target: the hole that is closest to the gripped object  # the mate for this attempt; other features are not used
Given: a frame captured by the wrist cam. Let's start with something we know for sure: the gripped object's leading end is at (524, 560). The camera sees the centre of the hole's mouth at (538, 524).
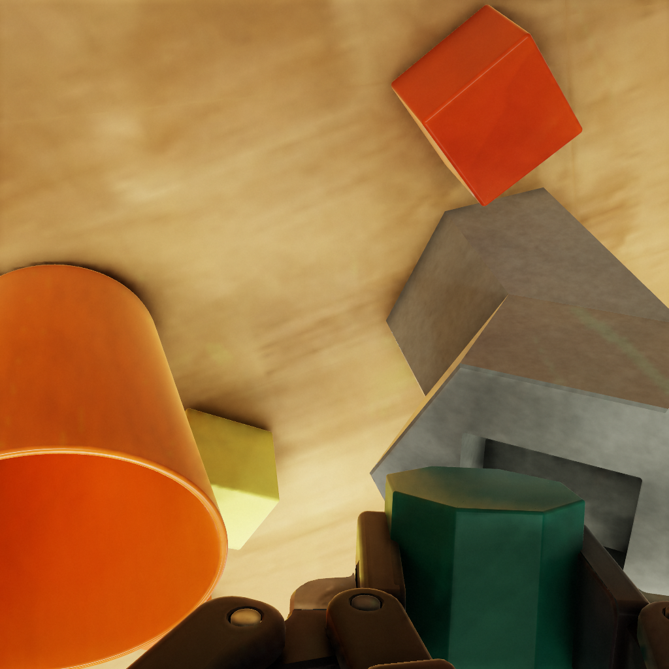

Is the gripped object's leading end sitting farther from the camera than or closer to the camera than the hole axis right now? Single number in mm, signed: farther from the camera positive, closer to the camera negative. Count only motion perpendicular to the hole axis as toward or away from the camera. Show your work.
Leading end at (524, 560), hole at (538, 524)
Gap along the axis ≈ 12.7 mm
Pushed straight in, it lands at (538, 525)
Its miss has a component of 0.5 px farther from the camera
Scale that way ≈ 3.29 px/mm
Offset = 0.5 / 3.29 = 0.2 mm
So: +0.2
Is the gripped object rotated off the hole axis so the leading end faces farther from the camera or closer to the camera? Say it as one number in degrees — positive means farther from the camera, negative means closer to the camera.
+18
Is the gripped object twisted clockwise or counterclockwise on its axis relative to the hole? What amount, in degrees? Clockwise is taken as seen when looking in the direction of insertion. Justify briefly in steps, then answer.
Across its leading end, its midline runs from (520, 646) to (529, 474)
Matched to the hole, that would run from (504, 637) to (546, 480)
So it's rolled about 13° counterclockwise
So: Counterclockwise, 13°
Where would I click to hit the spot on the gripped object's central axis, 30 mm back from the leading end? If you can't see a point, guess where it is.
(440, 591)
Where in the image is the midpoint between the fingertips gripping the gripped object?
(468, 557)
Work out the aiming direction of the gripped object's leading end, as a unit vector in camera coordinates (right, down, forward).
[0.71, 0.01, 0.70]
